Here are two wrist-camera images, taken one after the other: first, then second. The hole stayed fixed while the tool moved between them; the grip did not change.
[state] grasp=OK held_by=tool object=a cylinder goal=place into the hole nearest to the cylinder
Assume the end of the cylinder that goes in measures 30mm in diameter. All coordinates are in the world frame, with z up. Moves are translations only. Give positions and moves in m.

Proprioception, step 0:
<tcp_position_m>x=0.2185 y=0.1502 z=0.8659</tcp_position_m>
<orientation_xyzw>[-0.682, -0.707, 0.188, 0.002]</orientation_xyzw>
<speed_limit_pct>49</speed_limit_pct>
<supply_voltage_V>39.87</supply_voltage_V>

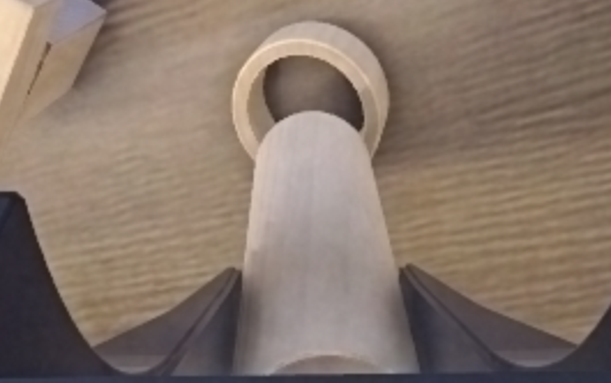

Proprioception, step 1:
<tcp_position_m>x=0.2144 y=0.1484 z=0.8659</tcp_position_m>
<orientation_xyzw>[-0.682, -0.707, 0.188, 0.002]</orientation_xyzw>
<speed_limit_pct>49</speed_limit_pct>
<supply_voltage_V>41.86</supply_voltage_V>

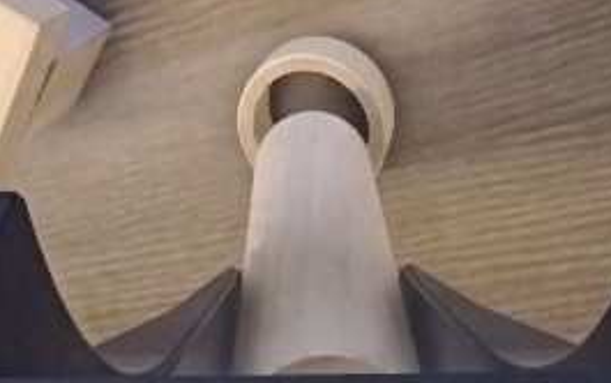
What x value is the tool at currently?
0.2144 m

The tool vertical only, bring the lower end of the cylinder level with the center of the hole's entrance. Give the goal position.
x=0.2144 y=0.1484 z=0.8565
